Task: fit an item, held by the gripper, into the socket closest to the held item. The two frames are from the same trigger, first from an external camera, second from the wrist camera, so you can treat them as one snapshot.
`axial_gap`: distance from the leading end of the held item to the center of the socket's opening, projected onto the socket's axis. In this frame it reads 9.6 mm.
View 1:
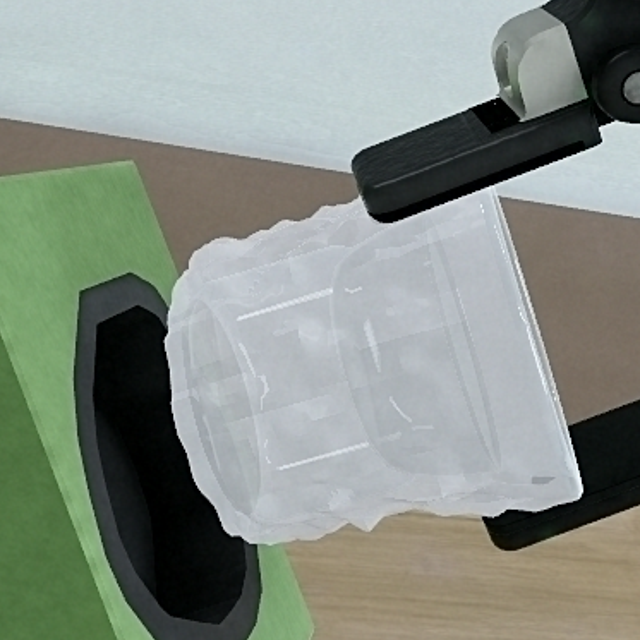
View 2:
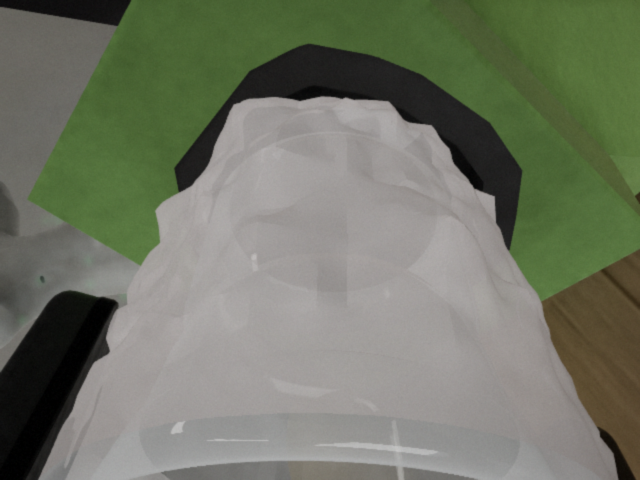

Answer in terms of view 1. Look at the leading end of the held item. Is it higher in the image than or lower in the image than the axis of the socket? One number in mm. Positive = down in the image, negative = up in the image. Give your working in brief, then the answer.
Leading end at (214, 397), socket at (171, 462)
Gap along the axis ≈ 9.6 mm
Pushed straight in, it lands at (164, 416)
Its miss has a component of 46.1 px up in the image
Scale that way ≈ 5.9 px/mm
Offset = 46.1 / 5.9 = 7.8 mm
Final answer: -7.8
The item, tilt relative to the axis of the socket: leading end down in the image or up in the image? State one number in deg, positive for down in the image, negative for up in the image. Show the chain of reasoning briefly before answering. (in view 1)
Leading end at (214, 397)
50 mm back along its center line: (494, 321)
If it were straight, that would be at (486, 298)
The difference has a component of 24.2 px down in the image
At about 6.08 px/mm, that's 24.2 / 6.08 = 4.0 mm
Its back end leans asin(4.0 / 50) = 5° that way, so its leading end points up in the image
Final answer: -5
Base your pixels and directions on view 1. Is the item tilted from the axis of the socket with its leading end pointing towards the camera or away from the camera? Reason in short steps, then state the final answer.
If it were straight, the item would be seen about 73° from end-on
It's seen about 75° from end-on
Its back end leans 75 - 73 = 2° away from the camera, so its leading end points towards the camera
Final answer: Towards
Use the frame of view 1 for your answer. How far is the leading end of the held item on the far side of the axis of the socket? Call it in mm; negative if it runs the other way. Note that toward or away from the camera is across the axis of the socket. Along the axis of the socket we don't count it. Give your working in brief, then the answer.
View 1: leading end at (214, 397), socket at (171, 462)
View 2: leading end at (318, 222), socket at (333, 227)
Let g be the gap along the axis, d the offset away from view 1's camera, and s the offset downward in view 1
s ≈ -7.8 mm
In view 1 it looks 10.5 mm out along the axis: 0.94 g + 0.34 d + 0.01 s = 10.5
In view 2 it looks -0.5 mm out along the axis: 0.64 g - 0.57 d + 0.52 s = -0.5
Solving: g = 9.6 mm, d = 4.5 mm
Final answer: +4.5
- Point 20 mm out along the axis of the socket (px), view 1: (278, 424)
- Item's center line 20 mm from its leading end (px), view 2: (313, 306)
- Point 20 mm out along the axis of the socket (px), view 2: (322, 297)
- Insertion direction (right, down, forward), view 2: [0.11, -0.65, 0.75]
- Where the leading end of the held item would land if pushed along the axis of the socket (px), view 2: (324, 193)
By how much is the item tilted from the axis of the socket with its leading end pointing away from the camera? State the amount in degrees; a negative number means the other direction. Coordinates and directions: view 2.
-1
